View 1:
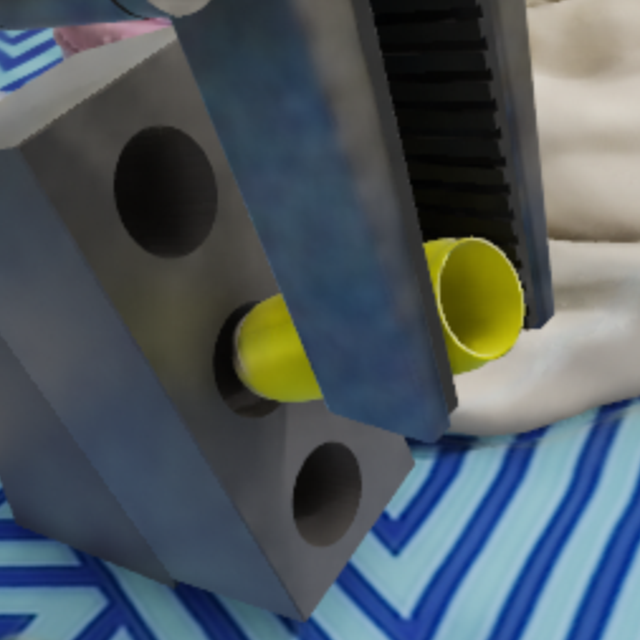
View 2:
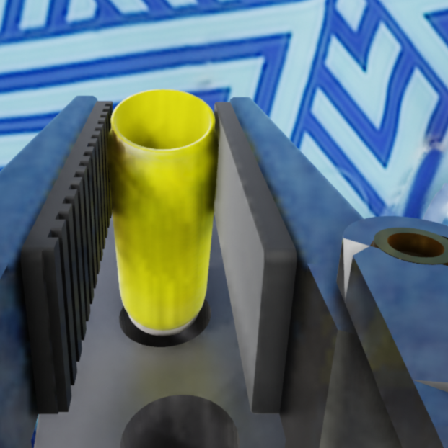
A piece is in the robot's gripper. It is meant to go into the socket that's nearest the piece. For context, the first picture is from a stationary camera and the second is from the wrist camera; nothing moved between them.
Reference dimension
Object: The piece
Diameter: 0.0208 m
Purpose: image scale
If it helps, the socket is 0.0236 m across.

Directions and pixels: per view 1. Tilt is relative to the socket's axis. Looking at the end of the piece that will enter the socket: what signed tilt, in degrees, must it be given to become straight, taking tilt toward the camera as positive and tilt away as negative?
14°

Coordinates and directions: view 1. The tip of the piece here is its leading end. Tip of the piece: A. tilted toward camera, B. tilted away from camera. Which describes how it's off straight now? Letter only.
B

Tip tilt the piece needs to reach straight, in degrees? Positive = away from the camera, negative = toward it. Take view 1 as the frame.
-14°

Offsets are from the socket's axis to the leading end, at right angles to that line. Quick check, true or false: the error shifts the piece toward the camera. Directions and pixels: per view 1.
True

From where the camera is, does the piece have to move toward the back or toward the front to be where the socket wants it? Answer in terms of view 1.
back

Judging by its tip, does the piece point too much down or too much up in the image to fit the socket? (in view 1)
down

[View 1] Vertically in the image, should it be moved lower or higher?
Lower

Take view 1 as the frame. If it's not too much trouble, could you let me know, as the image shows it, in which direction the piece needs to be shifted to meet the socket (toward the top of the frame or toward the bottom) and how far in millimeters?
Toward the bottom of the frame, 1.6 mm
